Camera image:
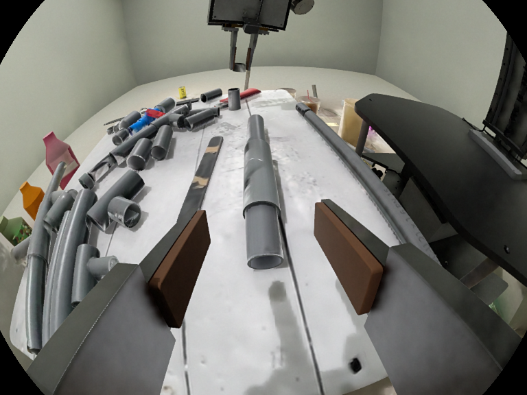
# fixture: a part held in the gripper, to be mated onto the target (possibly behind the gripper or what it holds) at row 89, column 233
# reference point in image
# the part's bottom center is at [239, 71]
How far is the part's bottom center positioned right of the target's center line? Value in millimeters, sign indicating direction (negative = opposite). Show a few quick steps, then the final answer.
Bottom at [239, 71], target at [233, 89]
Gap along the axis ≈ 36.7 mm
Pushed straight on, it lands at [240, 88]
Its miss has a component of 6.8 px right
Scale that way ≈ 0.49 px/mm
Offset = 6.8 / 0.49 = 13.9 mm
Answer: 13.9

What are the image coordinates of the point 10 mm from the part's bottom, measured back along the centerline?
[239, 66]

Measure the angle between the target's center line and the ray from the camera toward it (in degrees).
76

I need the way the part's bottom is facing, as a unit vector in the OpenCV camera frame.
[-0.14, 0.75, 0.65]

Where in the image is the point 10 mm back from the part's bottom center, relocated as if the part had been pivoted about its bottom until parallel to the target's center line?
[238, 66]
